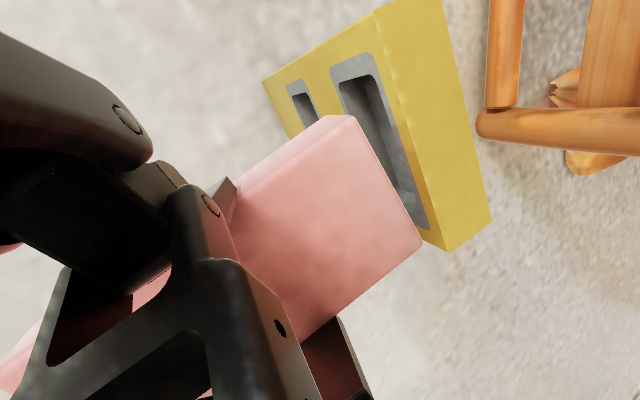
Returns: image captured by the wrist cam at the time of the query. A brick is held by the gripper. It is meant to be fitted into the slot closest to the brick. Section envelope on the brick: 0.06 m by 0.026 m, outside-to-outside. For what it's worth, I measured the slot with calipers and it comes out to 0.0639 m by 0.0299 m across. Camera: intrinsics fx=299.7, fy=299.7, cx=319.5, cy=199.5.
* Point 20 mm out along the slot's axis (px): (342, 171)
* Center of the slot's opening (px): (378, 149)
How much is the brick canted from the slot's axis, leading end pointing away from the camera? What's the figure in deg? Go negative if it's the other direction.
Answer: -8
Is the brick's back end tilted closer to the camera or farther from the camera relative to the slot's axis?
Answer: Farther
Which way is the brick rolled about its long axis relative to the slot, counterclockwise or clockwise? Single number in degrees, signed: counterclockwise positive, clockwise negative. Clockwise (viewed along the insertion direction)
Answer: 1
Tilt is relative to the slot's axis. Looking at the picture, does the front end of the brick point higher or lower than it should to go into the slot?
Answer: higher
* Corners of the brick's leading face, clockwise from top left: (328, 112), (355, 112), (427, 244), (393, 223)
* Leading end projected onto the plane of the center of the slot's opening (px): (405, 161)
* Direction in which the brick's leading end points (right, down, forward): [0.80, -0.60, 0.10]
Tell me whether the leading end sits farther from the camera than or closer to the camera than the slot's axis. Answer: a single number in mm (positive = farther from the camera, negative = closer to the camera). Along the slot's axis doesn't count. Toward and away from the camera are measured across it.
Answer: -13
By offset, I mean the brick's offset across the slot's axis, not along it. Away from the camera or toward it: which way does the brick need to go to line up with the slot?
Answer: away
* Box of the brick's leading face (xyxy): [328, 112, 427, 244]
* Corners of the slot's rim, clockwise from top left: (336, 83), (373, 72), (421, 216), (382, 201)
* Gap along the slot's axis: 14 mm
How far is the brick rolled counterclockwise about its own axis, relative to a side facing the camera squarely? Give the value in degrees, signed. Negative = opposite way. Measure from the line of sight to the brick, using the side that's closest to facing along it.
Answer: -27
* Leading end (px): (377, 178)
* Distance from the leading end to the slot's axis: 17 mm
